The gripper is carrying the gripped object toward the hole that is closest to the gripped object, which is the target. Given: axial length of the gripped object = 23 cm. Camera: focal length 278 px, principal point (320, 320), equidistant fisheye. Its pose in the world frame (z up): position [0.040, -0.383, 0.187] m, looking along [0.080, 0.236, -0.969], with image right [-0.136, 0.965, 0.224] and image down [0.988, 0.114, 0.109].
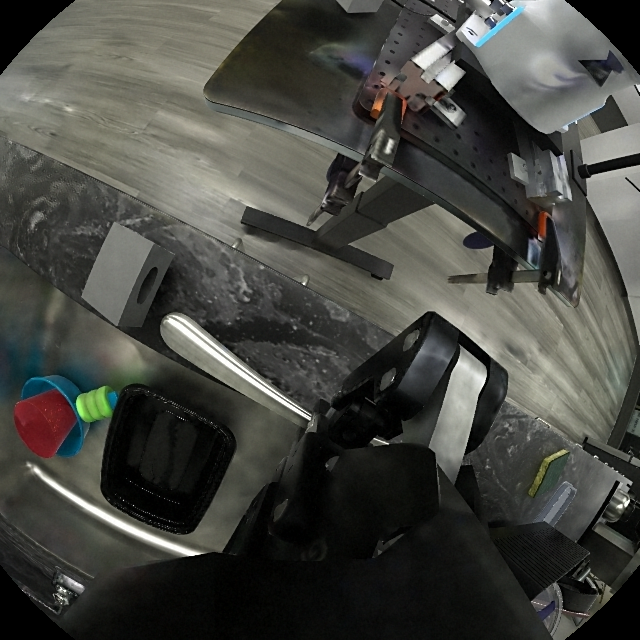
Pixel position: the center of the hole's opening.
(147, 285)
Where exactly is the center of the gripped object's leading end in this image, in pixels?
(162, 319)
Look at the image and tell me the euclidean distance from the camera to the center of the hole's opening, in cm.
15.9 cm
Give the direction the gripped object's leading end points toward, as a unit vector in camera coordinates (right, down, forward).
[-0.83, -0.55, -0.06]
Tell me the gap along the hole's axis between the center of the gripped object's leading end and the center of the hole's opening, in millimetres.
13.0 mm
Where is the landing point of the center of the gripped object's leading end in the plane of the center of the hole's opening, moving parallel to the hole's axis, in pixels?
(146, 309)
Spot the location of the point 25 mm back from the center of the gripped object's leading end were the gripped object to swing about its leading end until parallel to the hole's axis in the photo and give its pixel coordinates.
(196, 341)
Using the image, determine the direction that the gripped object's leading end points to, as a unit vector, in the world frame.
[-0.44, -0.88, -0.19]
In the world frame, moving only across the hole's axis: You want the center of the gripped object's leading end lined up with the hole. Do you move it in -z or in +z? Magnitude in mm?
+z, 8.2 mm
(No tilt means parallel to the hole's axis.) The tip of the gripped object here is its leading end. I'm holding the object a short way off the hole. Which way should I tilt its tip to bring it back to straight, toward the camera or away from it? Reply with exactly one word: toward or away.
away
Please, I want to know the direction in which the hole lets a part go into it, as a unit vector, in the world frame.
[-0.32, -0.90, -0.28]
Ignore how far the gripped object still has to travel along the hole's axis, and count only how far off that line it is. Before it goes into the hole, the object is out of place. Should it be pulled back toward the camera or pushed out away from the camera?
Pulled back
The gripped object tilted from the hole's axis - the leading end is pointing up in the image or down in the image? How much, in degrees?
up, 5.1°
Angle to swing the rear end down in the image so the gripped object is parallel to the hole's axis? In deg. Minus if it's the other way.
-5.1
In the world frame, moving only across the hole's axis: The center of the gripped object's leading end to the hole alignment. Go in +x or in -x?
-x
